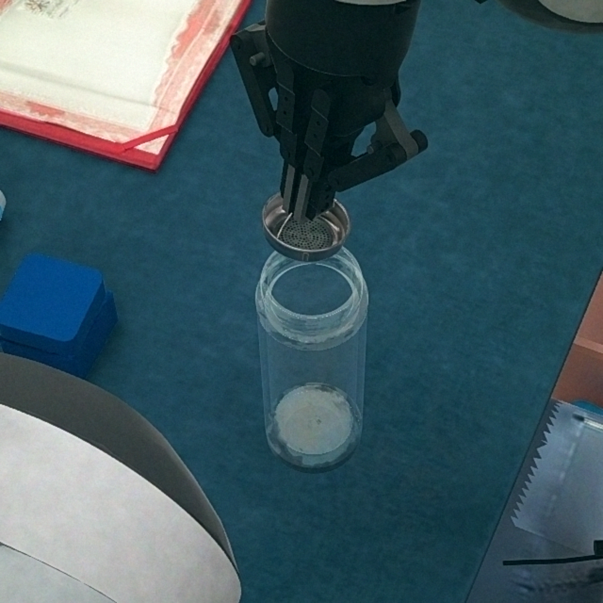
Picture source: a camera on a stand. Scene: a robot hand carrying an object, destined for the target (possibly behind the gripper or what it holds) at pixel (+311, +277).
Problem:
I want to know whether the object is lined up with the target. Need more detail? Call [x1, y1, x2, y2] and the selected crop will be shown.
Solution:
[180, 140, 380, 340]
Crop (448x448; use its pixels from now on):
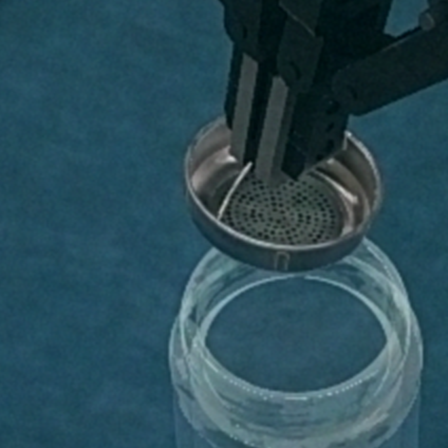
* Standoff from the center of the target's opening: 16 mm
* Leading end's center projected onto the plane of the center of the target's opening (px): (276, 251)
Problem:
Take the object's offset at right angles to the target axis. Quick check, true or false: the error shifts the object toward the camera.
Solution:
False
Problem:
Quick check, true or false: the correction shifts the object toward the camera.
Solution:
True
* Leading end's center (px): (276, 216)
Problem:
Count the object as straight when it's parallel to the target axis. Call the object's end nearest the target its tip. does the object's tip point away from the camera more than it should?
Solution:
no
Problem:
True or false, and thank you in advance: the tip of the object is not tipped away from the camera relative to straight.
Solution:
True
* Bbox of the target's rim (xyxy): [195, 226, 395, 391]
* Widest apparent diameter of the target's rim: 200 px
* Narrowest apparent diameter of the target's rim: 164 px
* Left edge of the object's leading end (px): (193, 208)
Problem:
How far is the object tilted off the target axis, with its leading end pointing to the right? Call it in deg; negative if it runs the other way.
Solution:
-8
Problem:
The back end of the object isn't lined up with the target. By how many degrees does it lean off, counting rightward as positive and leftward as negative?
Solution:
+8°
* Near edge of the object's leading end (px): (278, 277)
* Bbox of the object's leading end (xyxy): [193, 157, 358, 277]
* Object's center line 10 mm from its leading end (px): (281, 189)
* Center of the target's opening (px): (295, 307)
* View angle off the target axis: 34°
